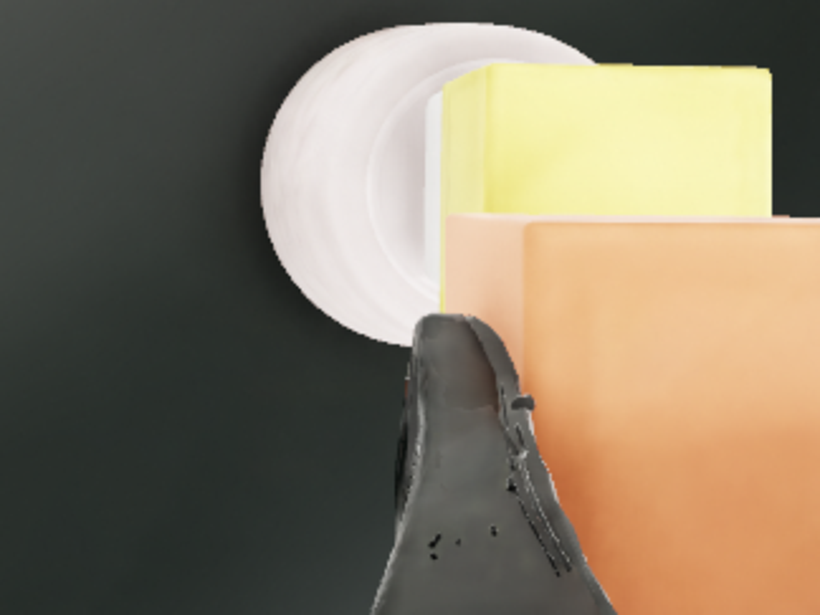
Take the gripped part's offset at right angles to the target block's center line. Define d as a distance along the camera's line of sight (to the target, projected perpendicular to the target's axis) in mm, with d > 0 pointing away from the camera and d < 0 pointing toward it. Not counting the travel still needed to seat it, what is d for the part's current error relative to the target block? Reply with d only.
-2.7

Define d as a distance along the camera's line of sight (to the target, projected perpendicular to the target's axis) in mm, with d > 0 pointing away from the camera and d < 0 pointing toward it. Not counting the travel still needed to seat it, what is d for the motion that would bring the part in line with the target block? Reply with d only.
2.7

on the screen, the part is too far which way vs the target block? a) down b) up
a

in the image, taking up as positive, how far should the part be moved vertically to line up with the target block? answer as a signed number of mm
+19.4 mm

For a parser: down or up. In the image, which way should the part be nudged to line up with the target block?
up
